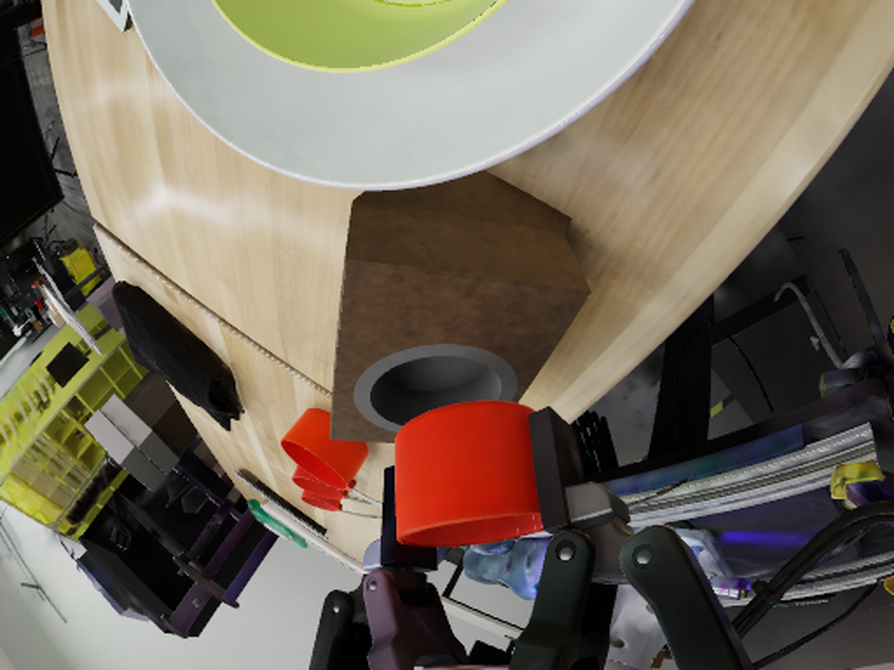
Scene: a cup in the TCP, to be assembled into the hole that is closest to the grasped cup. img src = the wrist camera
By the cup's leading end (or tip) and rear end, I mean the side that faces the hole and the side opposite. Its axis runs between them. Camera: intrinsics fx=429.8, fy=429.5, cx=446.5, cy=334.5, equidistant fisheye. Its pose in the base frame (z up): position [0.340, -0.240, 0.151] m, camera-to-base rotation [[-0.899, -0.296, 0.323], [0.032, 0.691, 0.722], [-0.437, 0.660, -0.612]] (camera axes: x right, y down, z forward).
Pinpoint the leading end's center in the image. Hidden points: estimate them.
(469, 431)

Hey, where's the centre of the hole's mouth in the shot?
(436, 397)

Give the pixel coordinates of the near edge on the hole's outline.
(429, 356)

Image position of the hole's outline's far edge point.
(441, 428)

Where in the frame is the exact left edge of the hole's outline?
(371, 404)

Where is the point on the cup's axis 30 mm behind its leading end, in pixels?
(481, 517)

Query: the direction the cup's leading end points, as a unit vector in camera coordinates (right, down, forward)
[-0.10, -0.81, 0.58]

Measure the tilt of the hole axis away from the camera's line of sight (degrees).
58°

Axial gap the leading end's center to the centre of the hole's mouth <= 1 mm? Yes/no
no

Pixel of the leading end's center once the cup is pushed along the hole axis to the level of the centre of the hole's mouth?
(459, 368)

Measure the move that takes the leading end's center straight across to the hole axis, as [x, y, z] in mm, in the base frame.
[8.8, 18.3, 4.2]

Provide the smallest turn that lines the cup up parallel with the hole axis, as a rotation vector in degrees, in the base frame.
[4, 0, 3]

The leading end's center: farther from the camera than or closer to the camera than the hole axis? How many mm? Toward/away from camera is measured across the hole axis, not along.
closer, 17.9 mm

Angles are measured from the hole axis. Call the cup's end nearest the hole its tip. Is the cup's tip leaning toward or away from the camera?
It's leaning toward the camera.

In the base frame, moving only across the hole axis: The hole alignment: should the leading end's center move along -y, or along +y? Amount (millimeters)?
+y, 18.3 mm

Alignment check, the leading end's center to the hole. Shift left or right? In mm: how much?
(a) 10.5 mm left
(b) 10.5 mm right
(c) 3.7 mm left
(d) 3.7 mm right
a

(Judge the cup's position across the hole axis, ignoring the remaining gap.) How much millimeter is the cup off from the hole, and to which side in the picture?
10.5 mm to the right
